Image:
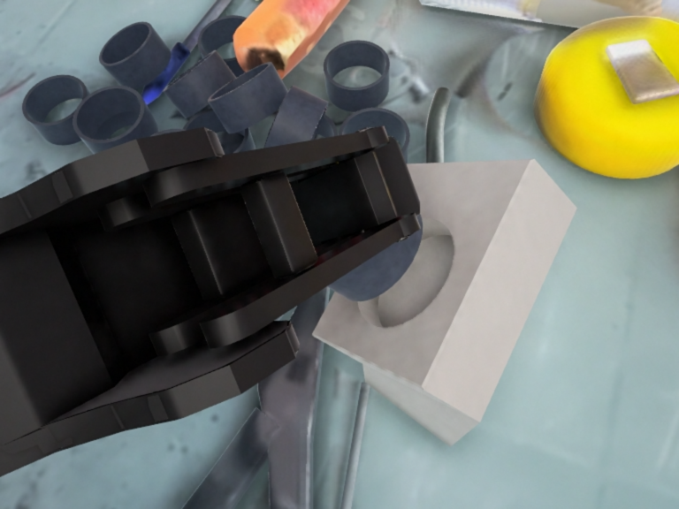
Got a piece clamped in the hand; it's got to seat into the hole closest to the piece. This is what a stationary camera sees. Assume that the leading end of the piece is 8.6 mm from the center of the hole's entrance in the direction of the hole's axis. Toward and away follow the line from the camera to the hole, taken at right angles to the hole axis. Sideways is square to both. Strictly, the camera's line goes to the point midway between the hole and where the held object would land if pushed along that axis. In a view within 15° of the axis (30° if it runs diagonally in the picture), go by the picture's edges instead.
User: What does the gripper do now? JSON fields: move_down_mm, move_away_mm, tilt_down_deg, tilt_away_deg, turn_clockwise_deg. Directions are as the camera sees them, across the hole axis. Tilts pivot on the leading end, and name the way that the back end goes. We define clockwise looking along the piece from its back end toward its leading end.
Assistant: {"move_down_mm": 0.4, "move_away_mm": -3.1, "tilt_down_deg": 0, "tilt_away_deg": 1, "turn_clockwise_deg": 0}
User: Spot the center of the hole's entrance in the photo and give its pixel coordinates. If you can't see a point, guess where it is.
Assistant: (402, 270)
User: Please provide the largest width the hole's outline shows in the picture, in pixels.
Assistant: 124 px
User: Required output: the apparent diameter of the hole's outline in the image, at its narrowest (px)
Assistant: 77 px
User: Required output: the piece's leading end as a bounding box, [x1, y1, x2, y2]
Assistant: [335, 200, 422, 301]
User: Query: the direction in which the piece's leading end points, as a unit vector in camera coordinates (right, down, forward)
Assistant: [0.69, 0.47, 0.54]
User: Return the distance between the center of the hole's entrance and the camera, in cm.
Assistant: 13.9 cm
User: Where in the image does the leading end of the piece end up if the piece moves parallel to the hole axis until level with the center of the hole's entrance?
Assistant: (397, 265)
